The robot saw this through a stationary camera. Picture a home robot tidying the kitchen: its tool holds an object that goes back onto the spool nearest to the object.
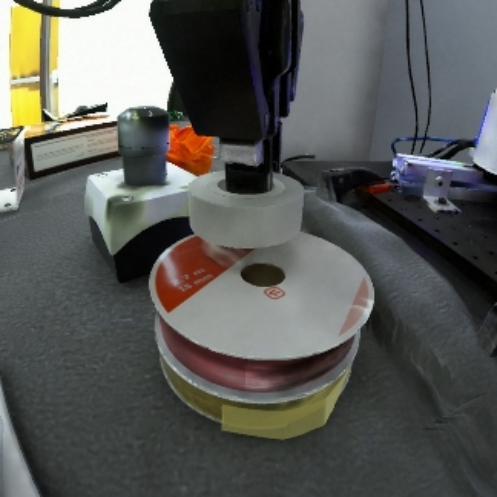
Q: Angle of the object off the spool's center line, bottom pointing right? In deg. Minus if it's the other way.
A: 2

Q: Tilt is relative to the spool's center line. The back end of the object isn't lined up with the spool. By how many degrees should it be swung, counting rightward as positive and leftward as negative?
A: +2°

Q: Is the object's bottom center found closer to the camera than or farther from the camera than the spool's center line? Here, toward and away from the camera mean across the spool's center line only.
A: Farther
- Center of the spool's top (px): [262, 273]
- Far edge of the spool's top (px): [263, 224]
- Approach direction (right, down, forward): [-0.08, 0.91, 0.41]
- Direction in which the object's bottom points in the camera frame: [-0.05, 0.91, 0.41]
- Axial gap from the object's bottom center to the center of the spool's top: 12.7 mm
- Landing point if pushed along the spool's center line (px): [244, 244]
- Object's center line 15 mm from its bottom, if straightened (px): [246, 192]
